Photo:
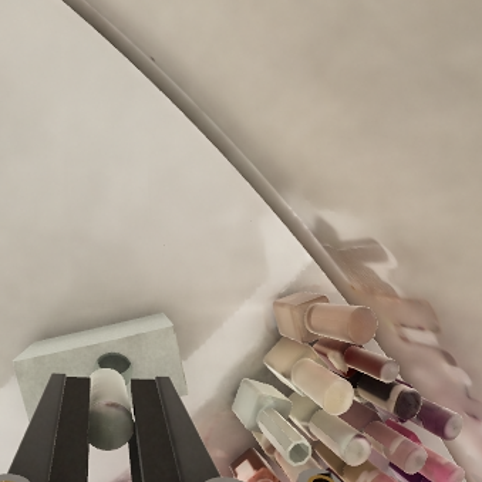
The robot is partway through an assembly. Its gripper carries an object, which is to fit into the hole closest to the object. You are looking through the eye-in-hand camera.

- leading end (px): [105, 386]
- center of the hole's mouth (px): [112, 371]
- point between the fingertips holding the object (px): [109, 411]
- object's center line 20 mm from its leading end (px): [107, 400]
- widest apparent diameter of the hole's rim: 40 px
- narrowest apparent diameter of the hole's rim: 38 px
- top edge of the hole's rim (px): [112, 351]
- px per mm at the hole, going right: 2.3
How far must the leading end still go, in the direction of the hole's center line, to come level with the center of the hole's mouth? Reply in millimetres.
Hard to tell from nearly end-on: about 13 to 33 mm. A side view would settle it.
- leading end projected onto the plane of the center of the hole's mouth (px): [108, 371]
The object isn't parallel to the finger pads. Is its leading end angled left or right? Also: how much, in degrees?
1° left
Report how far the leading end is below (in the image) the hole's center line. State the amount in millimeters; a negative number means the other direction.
0.2
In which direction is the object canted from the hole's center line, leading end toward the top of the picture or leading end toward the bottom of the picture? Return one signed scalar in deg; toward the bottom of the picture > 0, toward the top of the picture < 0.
1
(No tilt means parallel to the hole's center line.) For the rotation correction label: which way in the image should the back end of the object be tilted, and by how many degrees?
Left, 4°
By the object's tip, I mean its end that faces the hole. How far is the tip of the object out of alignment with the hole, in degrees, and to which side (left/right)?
4 degrees, left
